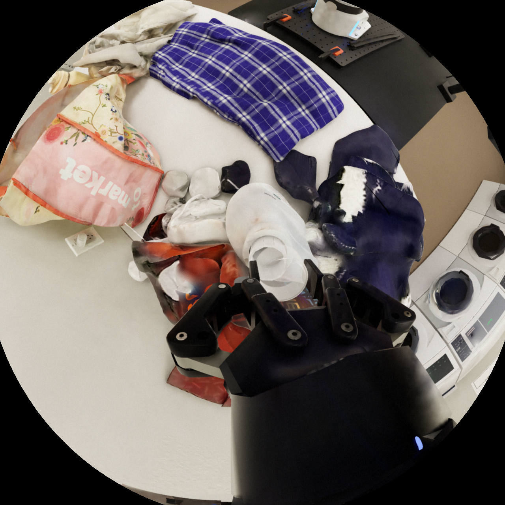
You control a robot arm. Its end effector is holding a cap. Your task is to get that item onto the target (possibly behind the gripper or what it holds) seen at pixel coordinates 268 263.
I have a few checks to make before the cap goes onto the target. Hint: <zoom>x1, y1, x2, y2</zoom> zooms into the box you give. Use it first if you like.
<zoom>230, 210, 340, 320</zoom>
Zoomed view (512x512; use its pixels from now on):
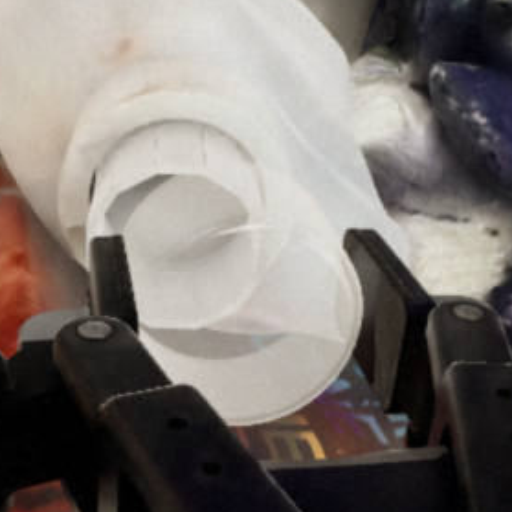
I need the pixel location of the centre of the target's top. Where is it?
(177, 251)
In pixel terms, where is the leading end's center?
(225, 267)
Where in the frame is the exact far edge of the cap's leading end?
(228, 362)
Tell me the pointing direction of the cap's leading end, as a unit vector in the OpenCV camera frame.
[-0.04, -0.36, 0.93]
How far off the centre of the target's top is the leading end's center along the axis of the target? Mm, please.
8.2 mm
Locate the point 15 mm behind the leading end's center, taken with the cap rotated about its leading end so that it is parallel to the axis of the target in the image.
(229, 303)
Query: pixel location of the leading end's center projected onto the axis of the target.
(177, 268)
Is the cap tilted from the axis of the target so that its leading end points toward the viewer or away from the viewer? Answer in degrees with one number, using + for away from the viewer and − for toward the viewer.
+1
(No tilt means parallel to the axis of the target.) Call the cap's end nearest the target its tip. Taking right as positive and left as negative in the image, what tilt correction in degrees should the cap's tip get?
7°
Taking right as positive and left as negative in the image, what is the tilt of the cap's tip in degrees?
-7°
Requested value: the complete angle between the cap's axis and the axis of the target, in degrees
7
